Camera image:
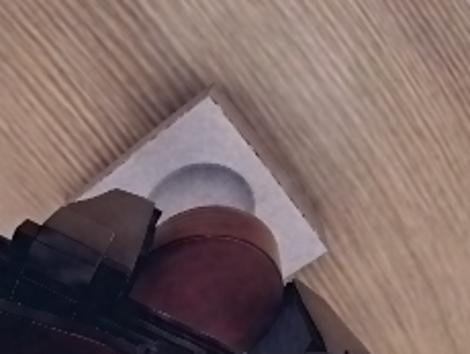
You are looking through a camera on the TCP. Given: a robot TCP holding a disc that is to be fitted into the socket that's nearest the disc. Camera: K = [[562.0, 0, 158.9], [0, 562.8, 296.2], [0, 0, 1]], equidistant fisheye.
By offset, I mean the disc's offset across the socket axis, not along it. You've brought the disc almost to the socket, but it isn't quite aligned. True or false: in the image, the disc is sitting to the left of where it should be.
False
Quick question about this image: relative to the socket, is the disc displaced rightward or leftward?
It's displaced rightward.
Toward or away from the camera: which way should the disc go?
Away from the camera
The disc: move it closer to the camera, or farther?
Farther
